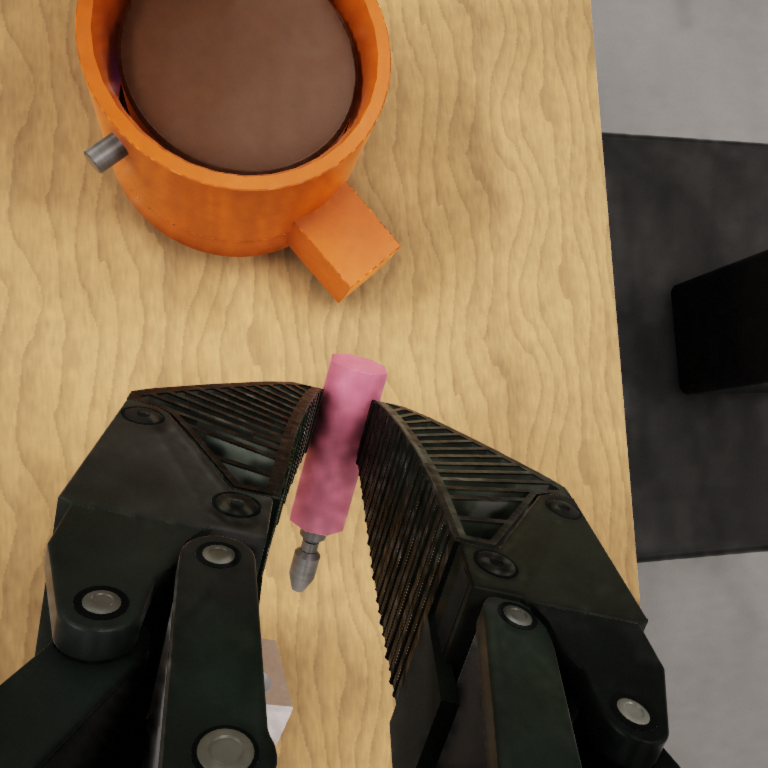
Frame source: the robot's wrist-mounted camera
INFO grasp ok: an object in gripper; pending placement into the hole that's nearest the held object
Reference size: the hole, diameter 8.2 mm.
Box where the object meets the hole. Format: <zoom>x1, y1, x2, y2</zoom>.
<zoom>110, 428, 450, 768</zoom>
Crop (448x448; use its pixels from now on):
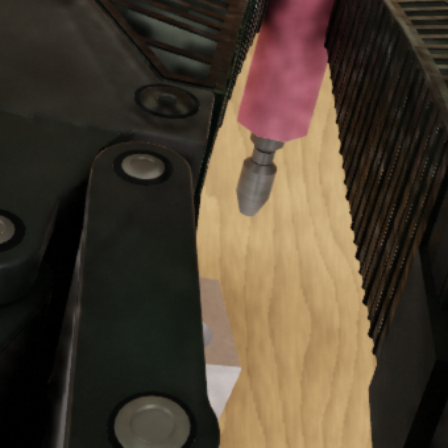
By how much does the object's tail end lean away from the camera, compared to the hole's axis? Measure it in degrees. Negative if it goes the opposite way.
-2
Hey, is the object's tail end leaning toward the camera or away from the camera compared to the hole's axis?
Toward
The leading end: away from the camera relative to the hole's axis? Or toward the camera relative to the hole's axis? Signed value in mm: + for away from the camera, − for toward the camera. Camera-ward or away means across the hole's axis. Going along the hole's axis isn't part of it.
-2
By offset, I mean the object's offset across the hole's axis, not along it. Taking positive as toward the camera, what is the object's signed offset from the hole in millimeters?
+2 mm
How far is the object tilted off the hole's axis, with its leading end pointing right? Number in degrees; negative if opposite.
7
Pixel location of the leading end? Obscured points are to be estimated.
[247, 212]
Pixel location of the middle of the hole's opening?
[191, 332]
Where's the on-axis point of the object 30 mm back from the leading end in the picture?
[289, 59]
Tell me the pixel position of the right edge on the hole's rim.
[212, 341]
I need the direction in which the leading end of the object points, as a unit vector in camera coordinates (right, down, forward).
[-0.26, 0.93, 0.27]
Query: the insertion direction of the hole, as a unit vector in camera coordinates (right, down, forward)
[-0.39, 0.89, 0.23]
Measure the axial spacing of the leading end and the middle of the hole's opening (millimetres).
28 mm
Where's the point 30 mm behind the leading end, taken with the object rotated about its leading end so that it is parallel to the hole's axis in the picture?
[311, 65]
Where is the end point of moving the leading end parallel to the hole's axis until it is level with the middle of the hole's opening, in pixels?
[191, 341]
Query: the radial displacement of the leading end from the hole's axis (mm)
2 mm
